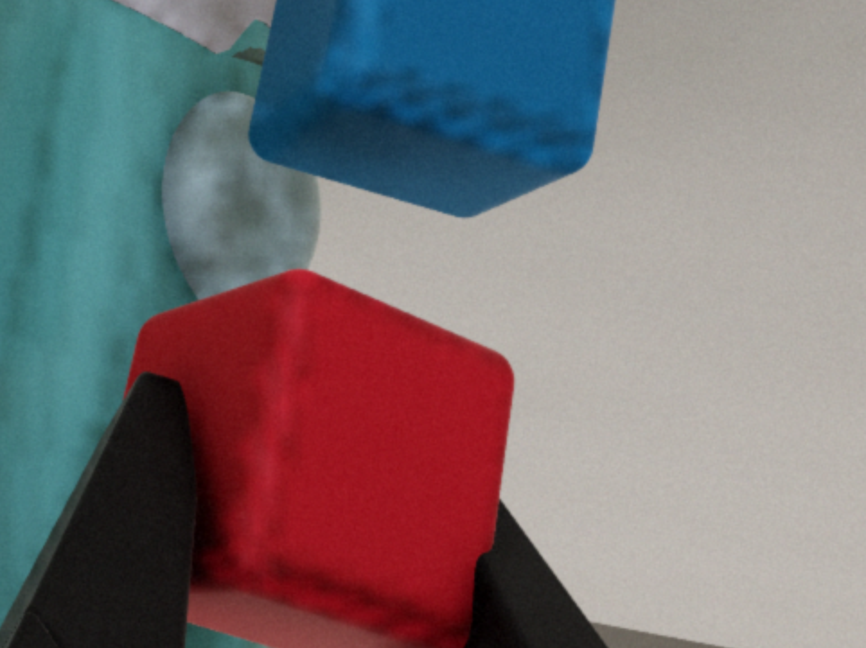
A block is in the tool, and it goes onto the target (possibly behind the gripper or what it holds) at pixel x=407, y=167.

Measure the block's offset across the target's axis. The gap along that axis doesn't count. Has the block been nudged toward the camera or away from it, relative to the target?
Toward it
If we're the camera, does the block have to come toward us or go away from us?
away from us
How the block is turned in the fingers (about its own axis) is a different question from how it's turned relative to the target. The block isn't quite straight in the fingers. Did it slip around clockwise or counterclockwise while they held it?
It slipped around clockwise, 13.5 degrees.
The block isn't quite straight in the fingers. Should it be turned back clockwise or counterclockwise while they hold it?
It should be turned back counterclockwise, 13.5 degrees.
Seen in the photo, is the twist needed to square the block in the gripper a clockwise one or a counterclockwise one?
It's a counterclockwise twist.
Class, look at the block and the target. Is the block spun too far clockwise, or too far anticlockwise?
clockwise
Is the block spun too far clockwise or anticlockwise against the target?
clockwise
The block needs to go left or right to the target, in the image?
Right
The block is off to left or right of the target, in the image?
Left
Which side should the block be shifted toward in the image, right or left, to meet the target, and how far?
Right, 4.7 mm
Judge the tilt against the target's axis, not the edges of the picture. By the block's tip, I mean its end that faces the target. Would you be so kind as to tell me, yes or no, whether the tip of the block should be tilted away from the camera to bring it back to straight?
No
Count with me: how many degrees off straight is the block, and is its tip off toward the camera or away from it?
7.1 degrees, away from the camera.
